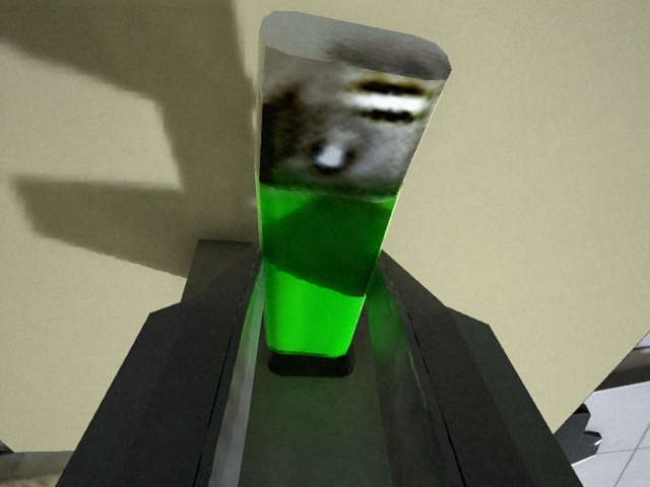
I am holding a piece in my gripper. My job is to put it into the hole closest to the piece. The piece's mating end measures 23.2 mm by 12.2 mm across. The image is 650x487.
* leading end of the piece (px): [308, 335]
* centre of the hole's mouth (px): [311, 353]
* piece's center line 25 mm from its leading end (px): [315, 286]
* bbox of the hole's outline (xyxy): [266, 331, 355, 377]
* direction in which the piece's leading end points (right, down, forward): [-0.10, 0.63, 0.77]
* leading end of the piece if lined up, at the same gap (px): [313, 338]
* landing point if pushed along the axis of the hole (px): [305, 350]
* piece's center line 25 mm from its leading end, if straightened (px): [317, 271]
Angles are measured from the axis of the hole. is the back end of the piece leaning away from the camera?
no
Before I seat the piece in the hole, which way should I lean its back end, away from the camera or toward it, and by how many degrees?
Away from the camera, by 10 degrees.
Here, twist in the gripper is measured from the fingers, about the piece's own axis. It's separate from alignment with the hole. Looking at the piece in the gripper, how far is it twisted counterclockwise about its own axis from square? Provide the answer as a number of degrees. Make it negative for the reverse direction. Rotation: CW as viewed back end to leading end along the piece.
-2
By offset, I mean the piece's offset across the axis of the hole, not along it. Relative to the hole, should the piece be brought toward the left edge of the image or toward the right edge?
It should be brought toward the right edge.
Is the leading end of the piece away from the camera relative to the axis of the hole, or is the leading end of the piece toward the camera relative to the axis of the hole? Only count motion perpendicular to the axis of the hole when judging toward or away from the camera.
away
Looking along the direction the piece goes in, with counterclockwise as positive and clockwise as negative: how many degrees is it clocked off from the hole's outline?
-3°
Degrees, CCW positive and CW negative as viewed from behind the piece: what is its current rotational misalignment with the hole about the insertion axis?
-3°
